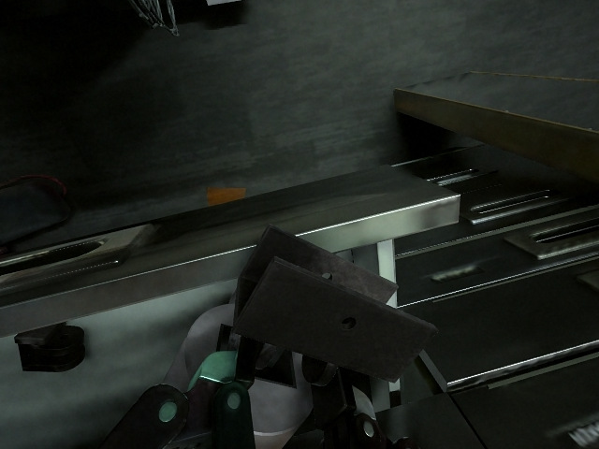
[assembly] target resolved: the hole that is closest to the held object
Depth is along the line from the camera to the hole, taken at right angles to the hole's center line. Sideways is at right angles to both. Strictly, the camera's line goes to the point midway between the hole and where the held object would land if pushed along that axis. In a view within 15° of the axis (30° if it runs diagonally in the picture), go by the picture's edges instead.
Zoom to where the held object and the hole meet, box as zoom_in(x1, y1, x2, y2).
zoom_in(40, 149, 340, 449)
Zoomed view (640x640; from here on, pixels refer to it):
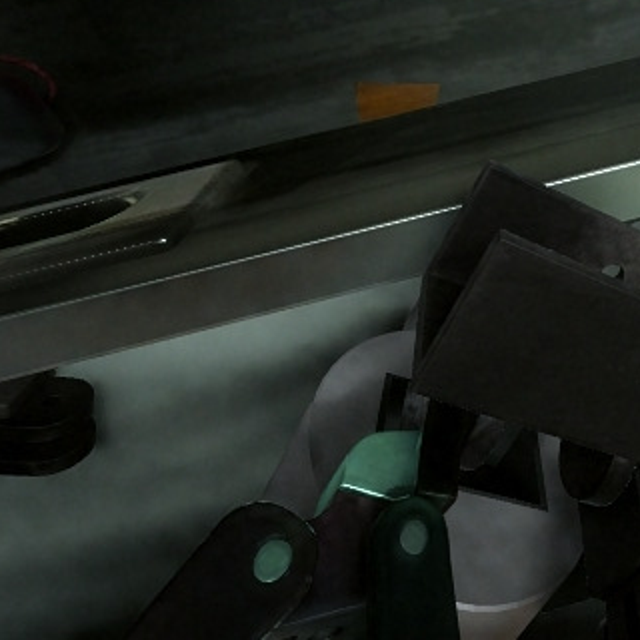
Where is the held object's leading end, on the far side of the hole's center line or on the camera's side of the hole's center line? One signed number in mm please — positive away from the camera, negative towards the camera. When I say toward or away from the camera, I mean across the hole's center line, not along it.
-16.8
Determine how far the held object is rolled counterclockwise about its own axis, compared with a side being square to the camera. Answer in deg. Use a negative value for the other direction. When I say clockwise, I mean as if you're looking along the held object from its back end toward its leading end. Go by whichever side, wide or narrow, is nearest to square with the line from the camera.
+32
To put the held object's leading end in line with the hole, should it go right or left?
left
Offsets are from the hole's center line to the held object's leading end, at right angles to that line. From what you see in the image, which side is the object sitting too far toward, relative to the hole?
The right
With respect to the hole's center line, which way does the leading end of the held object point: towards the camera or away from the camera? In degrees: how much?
towards, 3°
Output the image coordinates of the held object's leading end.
(511, 462)
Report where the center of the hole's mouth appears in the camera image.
(463, 439)
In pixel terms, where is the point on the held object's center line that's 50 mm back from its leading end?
(630, 283)
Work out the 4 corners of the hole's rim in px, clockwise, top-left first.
(392, 377), (529, 418), (540, 505), (378, 466)
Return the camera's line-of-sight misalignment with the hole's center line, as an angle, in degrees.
47°
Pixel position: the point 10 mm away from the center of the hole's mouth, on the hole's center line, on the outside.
(481, 412)
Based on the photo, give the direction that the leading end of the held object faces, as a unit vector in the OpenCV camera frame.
[-0.49, 0.84, 0.22]
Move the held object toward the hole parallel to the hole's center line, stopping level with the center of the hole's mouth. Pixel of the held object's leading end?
(472, 518)
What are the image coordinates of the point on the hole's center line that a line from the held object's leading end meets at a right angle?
(497, 387)
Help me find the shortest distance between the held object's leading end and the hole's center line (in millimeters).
20.8 mm
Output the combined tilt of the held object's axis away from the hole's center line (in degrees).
3°
